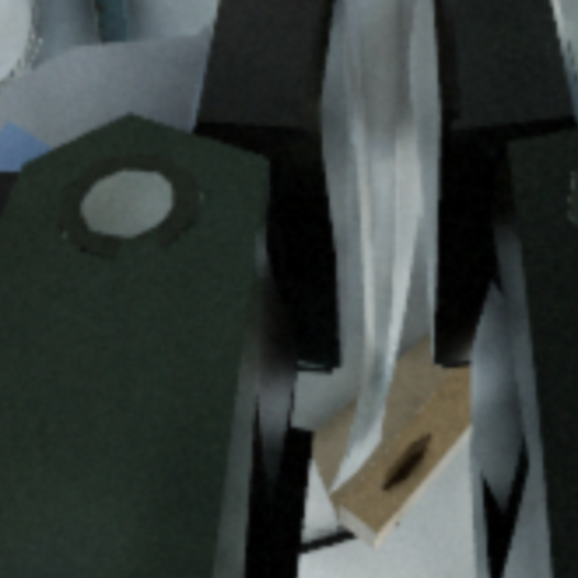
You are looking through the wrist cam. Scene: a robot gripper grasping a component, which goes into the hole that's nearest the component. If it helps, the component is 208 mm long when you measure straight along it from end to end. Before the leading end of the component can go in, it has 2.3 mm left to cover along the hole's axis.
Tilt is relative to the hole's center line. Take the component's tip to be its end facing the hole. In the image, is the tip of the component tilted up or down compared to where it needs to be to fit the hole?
up

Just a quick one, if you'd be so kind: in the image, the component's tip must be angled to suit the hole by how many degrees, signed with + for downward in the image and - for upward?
+4°

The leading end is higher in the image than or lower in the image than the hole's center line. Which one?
Lower

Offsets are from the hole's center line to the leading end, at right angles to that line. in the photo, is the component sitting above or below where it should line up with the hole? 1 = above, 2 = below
2

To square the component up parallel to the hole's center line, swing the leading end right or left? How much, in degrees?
Left, 1°
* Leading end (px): (355, 468)
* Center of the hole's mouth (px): (407, 462)
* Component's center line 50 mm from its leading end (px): (356, 426)
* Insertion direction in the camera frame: [0.07, 0.60, 0.80]
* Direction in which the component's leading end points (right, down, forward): [0.08, 0.54, 0.84]
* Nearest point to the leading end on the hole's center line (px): (407, 460)
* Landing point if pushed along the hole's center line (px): (355, 470)
